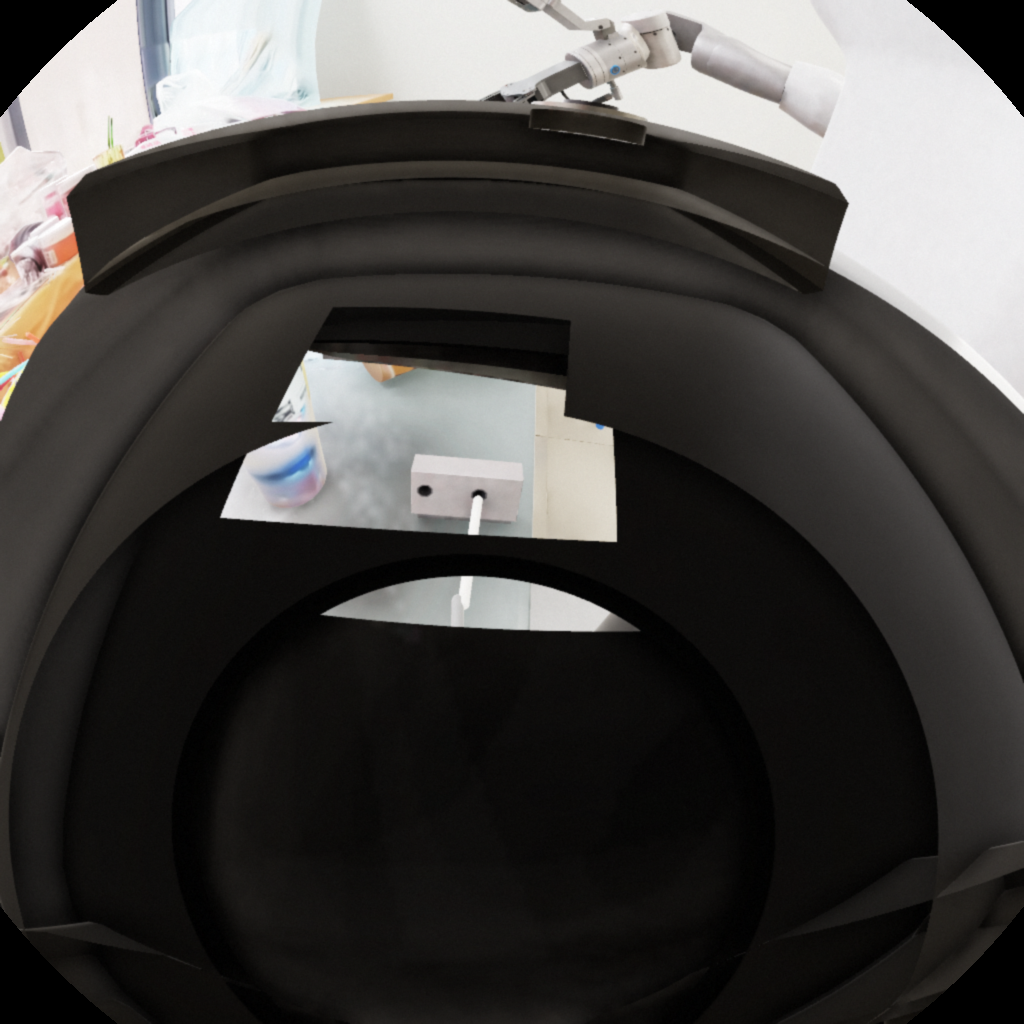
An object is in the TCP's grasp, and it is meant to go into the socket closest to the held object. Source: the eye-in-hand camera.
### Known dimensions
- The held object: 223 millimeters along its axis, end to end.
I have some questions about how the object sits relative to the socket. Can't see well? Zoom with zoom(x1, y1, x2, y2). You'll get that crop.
zoom(440, 440, 540, 540)
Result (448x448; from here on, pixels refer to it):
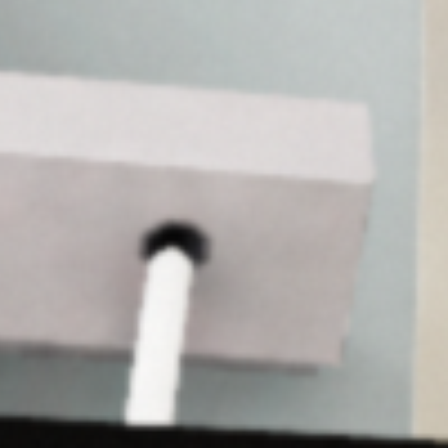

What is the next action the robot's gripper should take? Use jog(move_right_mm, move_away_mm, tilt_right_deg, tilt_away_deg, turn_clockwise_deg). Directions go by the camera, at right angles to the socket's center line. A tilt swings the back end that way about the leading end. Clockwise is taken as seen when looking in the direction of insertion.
jog(0.6, 0.0, 0, -1, 0)

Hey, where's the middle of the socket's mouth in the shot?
[175, 247]

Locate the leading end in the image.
[170, 257]

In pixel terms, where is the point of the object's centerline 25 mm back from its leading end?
[166, 370]

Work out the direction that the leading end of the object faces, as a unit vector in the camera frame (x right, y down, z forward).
[-0.03, -0.64, 0.77]

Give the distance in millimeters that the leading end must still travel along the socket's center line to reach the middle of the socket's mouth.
2.4 mm

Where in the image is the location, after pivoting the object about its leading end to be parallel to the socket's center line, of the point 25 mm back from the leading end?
[166, 368]
